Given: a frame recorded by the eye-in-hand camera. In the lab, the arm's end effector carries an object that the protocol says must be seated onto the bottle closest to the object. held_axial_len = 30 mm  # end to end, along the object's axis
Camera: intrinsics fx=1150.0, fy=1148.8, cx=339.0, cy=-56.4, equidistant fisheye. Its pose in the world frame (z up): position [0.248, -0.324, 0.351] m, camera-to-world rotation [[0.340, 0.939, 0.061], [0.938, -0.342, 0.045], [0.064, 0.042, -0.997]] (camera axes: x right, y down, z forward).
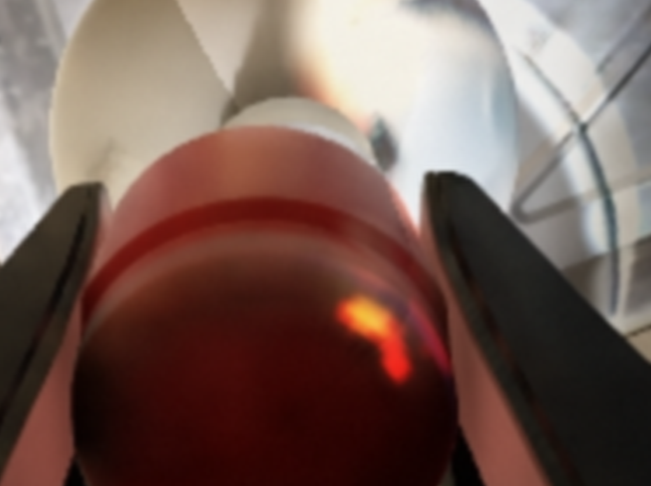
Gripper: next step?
Swing the object's tail end 3° closer to the camera, pivoting on its leading end. Move the object 3.3 mm right and 3.3 mm farther from the camera. Then guide it straight on.
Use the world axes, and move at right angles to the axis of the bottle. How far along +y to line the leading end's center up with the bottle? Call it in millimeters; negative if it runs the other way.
2.1
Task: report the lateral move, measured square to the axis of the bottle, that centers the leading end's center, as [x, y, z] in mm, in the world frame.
[4.1, 2.1, 0.0]
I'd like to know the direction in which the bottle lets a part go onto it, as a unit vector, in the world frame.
[0.00, 0.00, -1.00]
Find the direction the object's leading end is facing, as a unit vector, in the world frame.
[-0.04, 0.01, -1.00]
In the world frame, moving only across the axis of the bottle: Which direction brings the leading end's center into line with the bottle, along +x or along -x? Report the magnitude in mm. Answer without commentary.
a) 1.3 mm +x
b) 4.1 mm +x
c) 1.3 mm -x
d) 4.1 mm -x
b
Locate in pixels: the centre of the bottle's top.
[293, 219]
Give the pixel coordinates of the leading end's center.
[262, 274]
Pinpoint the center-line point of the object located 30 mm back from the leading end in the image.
[265, 443]
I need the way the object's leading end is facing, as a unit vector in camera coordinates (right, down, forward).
[-0.07, -0.09, 0.99]
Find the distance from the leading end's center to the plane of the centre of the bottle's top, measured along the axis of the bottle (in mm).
28.4 mm
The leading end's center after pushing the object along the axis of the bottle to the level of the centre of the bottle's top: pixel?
[262, 192]
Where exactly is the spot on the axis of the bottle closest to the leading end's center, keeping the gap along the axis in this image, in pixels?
[301, 307]
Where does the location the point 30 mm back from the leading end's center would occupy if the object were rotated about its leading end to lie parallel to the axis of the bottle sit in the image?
[262, 425]
